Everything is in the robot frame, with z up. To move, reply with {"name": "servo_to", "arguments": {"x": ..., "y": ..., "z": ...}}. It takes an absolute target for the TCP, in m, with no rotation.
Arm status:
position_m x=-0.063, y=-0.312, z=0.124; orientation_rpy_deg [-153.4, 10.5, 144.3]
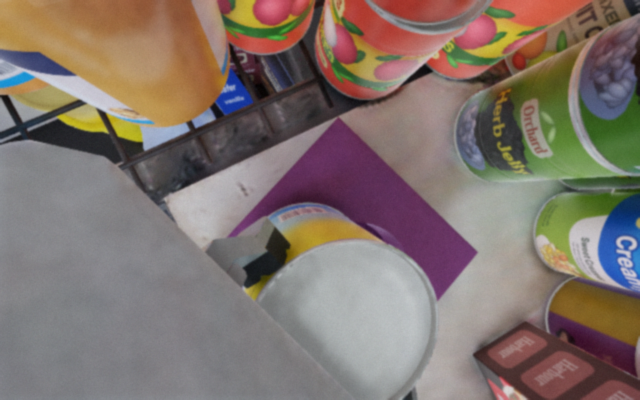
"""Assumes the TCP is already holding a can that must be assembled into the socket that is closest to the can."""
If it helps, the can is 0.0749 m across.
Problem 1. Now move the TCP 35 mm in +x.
{"name": "servo_to", "arguments": {"x": -0.028, "y": -0.312, "z": 0.124}}
